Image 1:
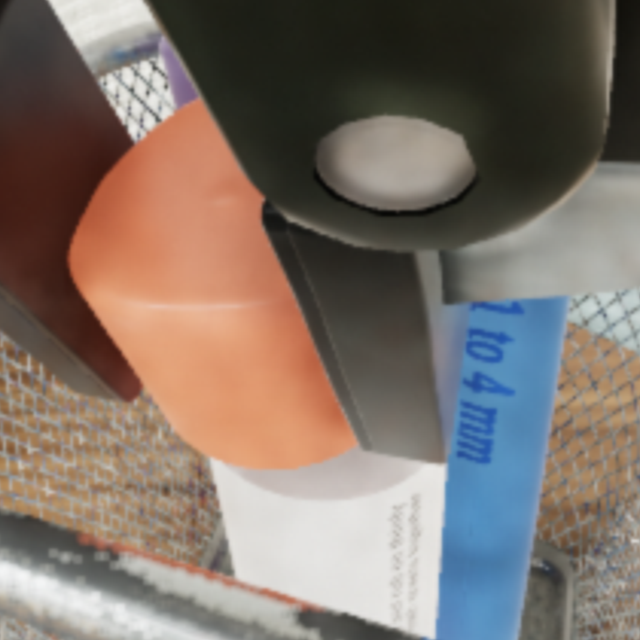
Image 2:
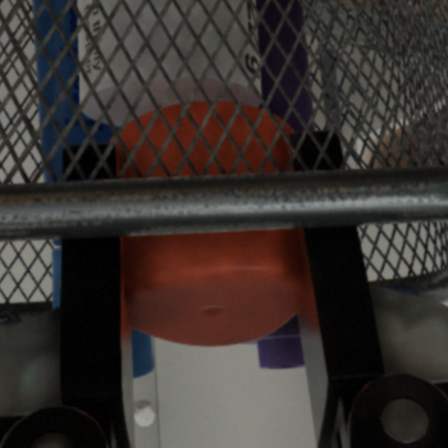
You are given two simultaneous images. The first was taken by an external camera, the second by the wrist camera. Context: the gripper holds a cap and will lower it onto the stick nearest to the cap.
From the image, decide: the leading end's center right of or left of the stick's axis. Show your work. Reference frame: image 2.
Leading end at [203, 153], stick at [171, 106]
Gap along the axis ≈ 7.4 mm
Pushed straight on, it lands at [200, 104]
Its miss has a component of 28.9 px right
Scale that way ≈ 6.9 px/mm
Offset = 28.9 / 6.9 = 4.2 mm
Answer: Right
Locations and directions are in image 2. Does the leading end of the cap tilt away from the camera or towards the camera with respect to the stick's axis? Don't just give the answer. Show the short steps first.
If it were straight, the cap would be seen about 76° from end-on
It's seen about 59° from end-on
Its rear end leans 76 - 59 = 17° towards the camera, so its leading end points away from the camera
Answer: Away
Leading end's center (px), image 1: [276, 349]
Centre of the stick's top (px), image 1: [319, 403]
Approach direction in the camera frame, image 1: [0.21, 0.79, 0.58]
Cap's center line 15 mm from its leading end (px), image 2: [209, 247]
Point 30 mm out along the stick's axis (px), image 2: [181, 313]
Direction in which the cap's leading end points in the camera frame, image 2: [-0.08, -0.87, 0.49]
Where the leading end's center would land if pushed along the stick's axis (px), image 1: [282, 397]
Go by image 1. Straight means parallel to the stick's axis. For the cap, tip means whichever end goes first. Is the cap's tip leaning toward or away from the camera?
It's leaning away from the camera.
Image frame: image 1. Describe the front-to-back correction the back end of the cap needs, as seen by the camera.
Leaning away from the camera
